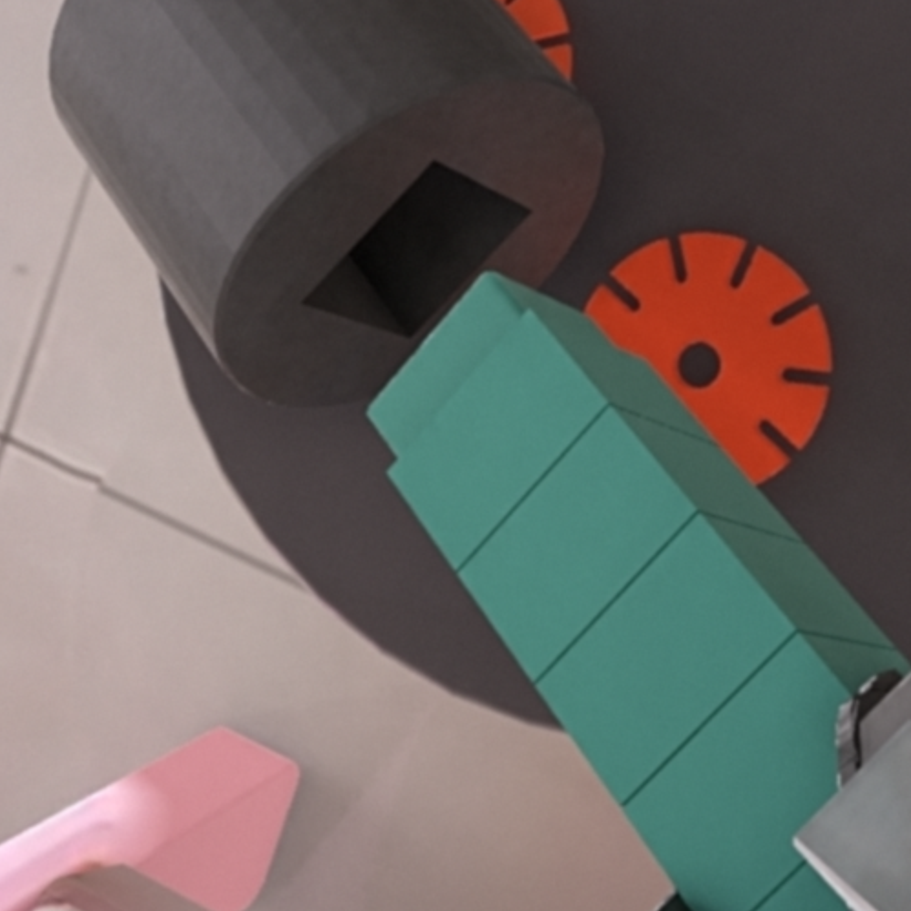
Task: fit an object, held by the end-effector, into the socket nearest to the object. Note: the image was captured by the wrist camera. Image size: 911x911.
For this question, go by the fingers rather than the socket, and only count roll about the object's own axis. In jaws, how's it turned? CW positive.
-6.8°

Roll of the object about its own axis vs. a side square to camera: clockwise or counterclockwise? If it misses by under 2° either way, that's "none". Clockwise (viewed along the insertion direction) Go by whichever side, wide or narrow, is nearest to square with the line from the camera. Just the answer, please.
counterclockwise

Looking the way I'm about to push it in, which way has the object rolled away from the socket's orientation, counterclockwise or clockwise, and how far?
Counterclockwise, 1.6°.

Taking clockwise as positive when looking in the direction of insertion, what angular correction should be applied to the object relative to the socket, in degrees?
1.6°

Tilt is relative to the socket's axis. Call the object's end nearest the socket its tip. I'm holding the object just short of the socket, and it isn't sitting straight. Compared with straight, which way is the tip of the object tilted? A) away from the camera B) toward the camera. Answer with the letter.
A

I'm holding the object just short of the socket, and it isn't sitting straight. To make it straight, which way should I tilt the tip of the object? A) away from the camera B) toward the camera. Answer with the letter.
B

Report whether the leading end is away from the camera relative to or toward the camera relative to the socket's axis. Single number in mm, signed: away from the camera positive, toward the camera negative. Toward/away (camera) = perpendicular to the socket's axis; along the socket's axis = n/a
-11

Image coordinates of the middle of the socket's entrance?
[421, 255]

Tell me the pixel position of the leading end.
[481, 362]

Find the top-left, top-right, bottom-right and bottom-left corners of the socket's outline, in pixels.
[434, 159], [533, 210], [410, 338], [300, 303]

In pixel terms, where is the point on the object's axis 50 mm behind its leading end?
[791, 759]

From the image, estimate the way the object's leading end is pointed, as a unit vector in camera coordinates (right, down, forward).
[-0.54, -0.66, 0.52]

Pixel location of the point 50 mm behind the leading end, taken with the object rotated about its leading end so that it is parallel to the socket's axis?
[795, 777]

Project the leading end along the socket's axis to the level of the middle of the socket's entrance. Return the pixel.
[372, 218]
